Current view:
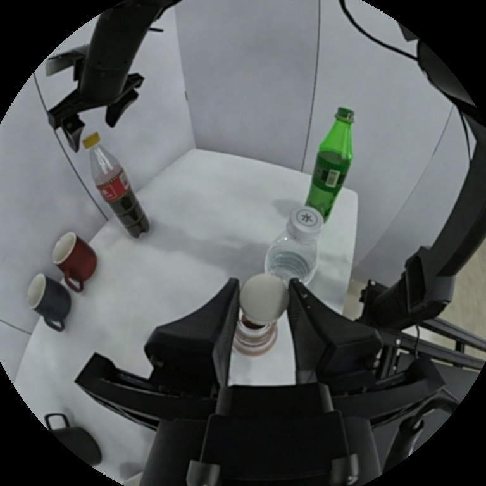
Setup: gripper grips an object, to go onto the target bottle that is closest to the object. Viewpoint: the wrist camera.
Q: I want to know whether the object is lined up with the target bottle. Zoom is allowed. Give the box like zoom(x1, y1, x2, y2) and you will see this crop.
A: zoom(200, 250, 310, 360)
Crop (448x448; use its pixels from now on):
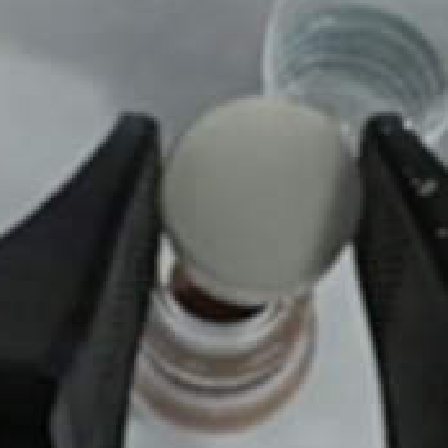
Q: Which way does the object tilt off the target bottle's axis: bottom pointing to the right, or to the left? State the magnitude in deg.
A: right, 1.2°
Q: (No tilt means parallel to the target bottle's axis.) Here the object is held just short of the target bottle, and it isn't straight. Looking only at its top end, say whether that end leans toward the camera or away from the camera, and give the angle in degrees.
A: Toward the camera, 3.2°
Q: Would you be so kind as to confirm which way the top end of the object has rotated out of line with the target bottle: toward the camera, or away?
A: Toward
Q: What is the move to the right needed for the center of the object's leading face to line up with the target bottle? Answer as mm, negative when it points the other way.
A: -3.9
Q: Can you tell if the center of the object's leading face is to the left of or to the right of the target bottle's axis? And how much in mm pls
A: right, 3.9 mm
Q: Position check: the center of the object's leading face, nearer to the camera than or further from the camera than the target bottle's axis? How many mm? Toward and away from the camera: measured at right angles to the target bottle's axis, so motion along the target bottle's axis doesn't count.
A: further, 9.4 mm
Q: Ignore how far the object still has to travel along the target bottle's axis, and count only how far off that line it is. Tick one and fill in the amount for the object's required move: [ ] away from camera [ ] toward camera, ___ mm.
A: Toward camera, 9.4 mm
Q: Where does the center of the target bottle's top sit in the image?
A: [224, 264]
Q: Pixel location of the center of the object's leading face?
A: [257, 212]
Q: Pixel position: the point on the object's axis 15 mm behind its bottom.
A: [261, 188]
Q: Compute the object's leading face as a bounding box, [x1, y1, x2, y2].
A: [164, 126, 350, 304]
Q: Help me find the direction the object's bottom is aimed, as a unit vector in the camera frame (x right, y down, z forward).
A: [0.06, 0.53, 0.84]
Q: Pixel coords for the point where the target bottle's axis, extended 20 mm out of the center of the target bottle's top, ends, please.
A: [228, 233]
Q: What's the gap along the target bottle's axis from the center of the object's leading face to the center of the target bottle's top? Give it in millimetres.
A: Can't tell exactly when looking along the axis: probably 1 to 15 mm. A side view would settle it.
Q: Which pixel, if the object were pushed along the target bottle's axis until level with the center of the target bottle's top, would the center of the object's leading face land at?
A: [256, 216]
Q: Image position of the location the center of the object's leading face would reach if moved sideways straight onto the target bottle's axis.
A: [224, 261]
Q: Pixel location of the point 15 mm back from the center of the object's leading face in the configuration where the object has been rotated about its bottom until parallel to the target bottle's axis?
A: [264, 183]
